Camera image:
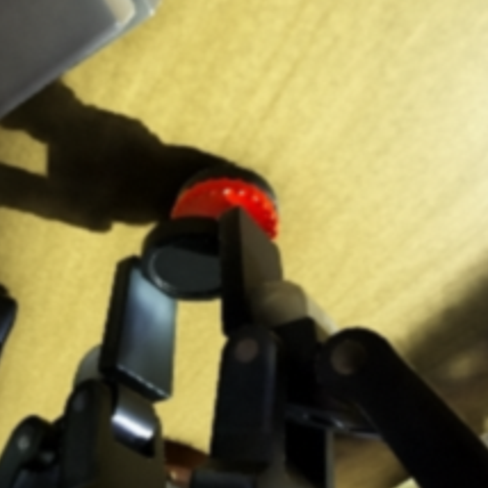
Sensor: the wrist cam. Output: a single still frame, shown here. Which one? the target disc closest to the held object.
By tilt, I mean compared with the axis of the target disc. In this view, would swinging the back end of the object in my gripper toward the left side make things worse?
No
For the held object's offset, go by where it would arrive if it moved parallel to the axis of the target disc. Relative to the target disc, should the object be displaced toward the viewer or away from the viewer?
Toward the viewer
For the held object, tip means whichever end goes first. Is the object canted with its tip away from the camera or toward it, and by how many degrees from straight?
Tip toward the camera, 8°
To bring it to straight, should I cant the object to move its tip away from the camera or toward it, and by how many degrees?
Tip away from the camera, 8°
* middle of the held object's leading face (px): (195, 252)
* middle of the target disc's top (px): (223, 233)
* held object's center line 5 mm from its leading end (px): (194, 266)
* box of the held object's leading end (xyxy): [141, 214, 250, 285]
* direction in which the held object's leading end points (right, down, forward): [0.07, -0.71, 0.70]
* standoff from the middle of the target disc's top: 6.0 mm
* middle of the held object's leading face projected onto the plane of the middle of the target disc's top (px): (196, 239)
